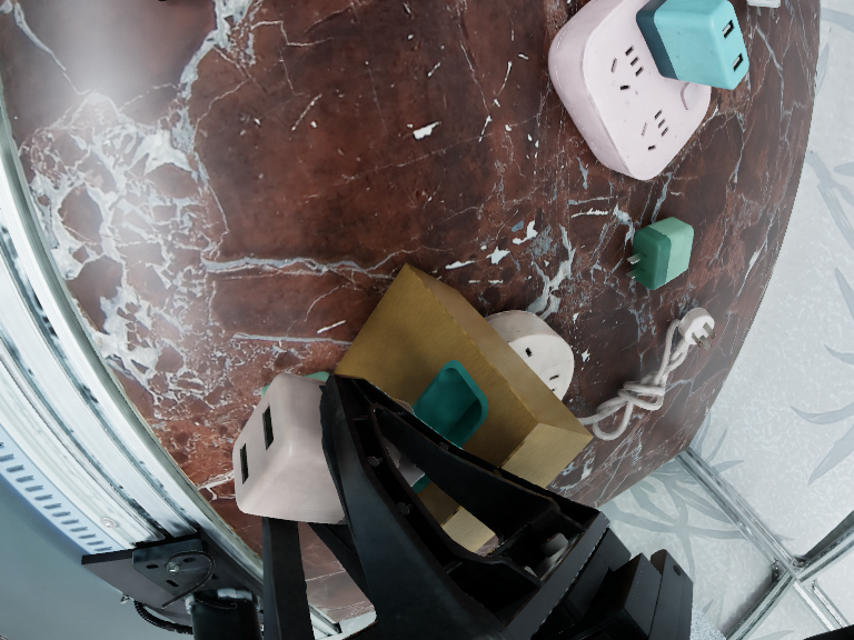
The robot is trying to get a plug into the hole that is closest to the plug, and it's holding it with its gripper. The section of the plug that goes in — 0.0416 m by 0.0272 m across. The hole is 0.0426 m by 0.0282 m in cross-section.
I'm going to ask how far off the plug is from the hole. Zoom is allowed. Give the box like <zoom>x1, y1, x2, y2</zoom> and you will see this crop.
<zoom>150, 310, 480, 640</zoom>
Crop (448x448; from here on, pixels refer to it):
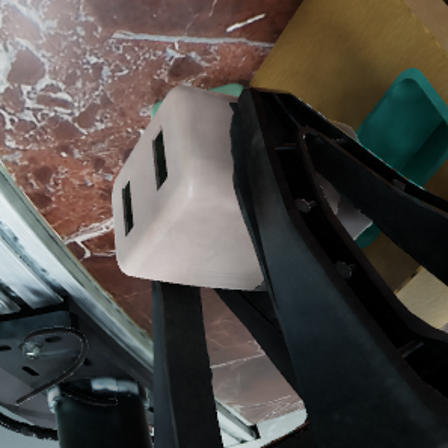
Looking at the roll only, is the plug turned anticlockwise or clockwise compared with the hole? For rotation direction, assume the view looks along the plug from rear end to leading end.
clockwise
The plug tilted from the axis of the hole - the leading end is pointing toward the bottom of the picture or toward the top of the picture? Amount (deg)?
up, 1°
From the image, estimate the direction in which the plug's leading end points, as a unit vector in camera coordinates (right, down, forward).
[0.72, 0.32, 0.62]
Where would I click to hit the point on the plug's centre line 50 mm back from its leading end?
(191, 192)
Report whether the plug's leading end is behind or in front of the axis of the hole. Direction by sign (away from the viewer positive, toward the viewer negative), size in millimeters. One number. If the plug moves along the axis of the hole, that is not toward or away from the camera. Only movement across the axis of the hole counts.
-4
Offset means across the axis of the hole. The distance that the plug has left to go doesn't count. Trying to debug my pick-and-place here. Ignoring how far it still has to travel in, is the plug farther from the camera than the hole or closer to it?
Closer
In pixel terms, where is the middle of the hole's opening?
(384, 159)
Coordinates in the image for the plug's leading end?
(369, 217)
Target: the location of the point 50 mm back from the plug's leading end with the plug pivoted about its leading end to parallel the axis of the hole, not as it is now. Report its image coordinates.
(190, 186)
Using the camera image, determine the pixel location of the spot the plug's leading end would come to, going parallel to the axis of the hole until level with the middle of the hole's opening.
(384, 218)
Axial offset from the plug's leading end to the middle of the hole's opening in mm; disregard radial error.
5 mm
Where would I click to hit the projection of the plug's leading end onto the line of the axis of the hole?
(369, 155)
